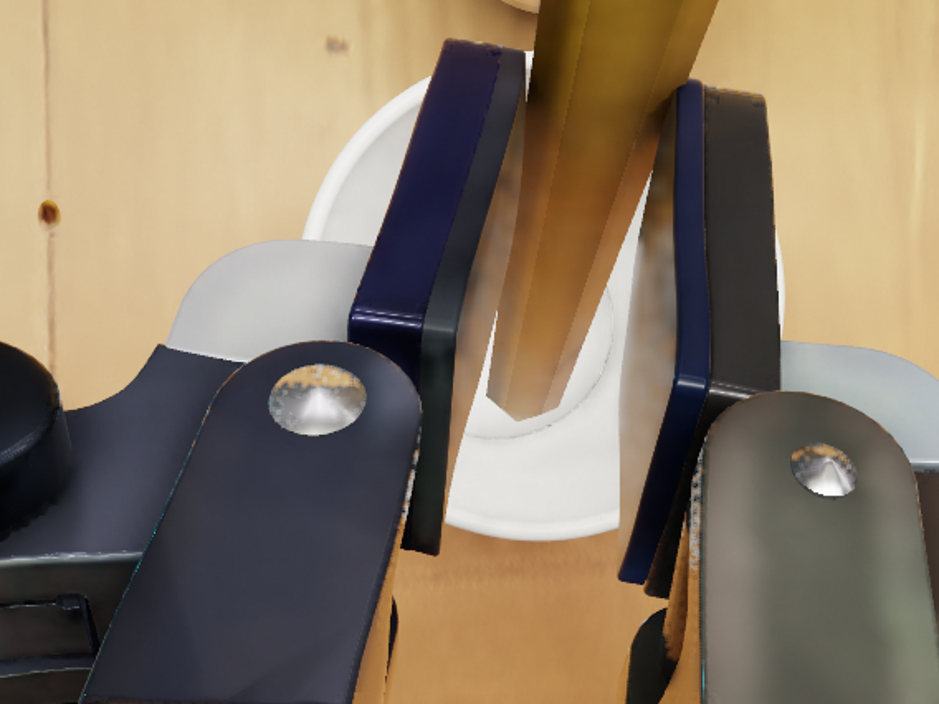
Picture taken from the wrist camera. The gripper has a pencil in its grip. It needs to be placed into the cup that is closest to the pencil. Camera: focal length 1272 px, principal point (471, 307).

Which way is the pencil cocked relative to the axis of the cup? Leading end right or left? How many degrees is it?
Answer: 2° right
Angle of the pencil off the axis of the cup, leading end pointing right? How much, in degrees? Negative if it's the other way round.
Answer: 2
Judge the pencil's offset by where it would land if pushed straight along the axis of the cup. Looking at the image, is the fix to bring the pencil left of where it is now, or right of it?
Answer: The fix is to bring it right.
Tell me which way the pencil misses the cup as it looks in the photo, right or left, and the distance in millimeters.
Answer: Left, 5 millimeters
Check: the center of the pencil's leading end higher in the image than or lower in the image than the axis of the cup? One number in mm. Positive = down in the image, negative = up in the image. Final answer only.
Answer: 23
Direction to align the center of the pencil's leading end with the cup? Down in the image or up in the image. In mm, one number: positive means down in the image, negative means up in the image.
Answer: -23
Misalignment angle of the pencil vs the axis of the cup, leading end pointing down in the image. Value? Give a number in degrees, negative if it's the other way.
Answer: 14
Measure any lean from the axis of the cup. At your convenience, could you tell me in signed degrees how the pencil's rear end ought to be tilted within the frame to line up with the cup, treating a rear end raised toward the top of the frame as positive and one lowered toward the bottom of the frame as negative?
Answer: -14°
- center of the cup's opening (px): (543, 294)
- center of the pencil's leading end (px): (517, 420)
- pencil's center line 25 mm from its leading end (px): (525, 388)
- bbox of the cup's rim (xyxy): [313, 65, 771, 524]
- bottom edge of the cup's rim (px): (544, 528)
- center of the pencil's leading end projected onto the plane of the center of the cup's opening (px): (516, 420)
